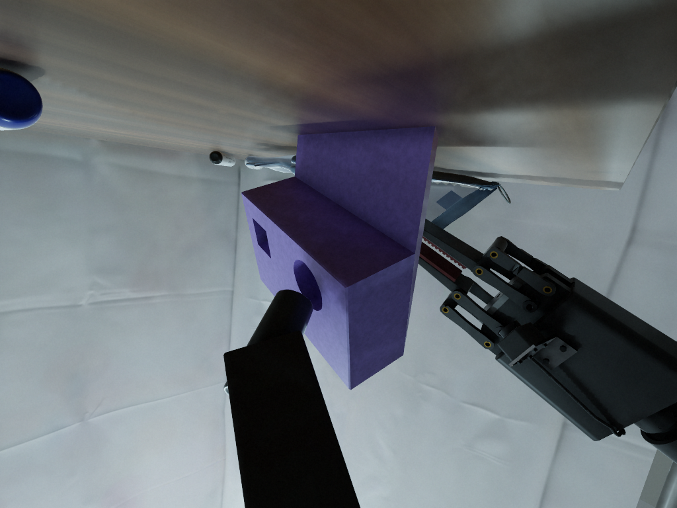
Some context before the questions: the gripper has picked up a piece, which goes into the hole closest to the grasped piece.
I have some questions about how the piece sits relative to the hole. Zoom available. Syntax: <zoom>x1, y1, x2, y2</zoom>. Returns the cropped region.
<zoom>220, 220, 370, 370</zoom>
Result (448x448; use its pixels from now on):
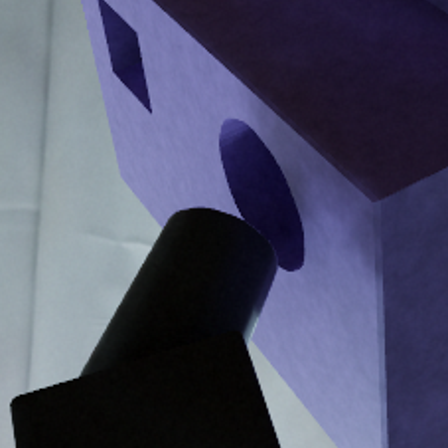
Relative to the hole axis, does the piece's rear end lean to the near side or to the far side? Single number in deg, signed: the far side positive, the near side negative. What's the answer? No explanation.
-21
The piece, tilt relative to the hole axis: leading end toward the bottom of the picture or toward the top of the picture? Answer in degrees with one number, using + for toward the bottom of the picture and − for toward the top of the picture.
-33
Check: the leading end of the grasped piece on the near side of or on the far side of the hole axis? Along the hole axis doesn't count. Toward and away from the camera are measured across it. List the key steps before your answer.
Leading end at [223, 242], hole at [260, 195]
Gap along the axis ≈ 8.4 mm
Pushed straight in, it lands at [281, 215]
Its miss has a component of 10.7 px to the near side
Scale that way ≈ 2.58 px/mm
Offset = 10.7 / 2.58 = 4.1 mm
Answer: Near side
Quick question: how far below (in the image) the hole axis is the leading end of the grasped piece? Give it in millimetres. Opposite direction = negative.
3.5
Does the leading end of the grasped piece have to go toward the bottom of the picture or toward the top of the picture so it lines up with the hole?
Up
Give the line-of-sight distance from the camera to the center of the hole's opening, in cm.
13.7 cm
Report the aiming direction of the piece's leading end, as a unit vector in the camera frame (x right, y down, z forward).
[0.30, -0.71, 0.64]
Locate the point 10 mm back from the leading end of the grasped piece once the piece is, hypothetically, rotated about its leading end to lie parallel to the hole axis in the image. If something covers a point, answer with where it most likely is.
[151, 277]
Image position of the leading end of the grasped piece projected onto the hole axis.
[204, 221]
